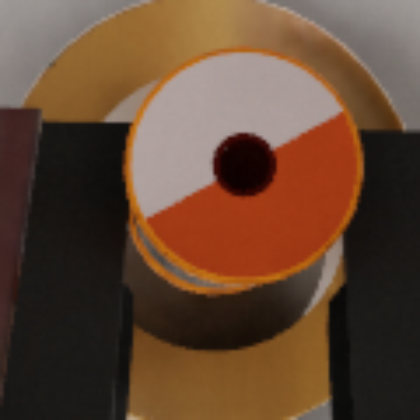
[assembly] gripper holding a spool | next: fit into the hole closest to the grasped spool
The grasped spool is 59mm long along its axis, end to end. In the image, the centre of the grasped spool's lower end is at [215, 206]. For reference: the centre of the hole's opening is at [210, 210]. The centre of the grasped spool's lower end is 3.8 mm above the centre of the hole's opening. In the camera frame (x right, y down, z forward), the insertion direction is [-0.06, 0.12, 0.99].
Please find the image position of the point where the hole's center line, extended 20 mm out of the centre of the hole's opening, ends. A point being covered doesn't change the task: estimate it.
[221, 183]
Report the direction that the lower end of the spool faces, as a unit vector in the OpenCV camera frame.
[-0.04, 0.05, 1.00]
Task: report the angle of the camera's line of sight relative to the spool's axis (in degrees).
4
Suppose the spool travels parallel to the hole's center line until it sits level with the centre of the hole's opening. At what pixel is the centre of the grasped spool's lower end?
[213, 210]
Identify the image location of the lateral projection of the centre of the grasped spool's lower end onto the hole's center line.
[212, 205]
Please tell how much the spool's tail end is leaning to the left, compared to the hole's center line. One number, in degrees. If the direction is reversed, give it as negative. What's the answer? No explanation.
1
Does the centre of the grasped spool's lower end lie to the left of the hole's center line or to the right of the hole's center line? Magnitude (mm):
0.3 mm right
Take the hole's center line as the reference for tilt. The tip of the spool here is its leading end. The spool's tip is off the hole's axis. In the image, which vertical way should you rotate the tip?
Down
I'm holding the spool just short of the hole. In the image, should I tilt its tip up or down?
Down
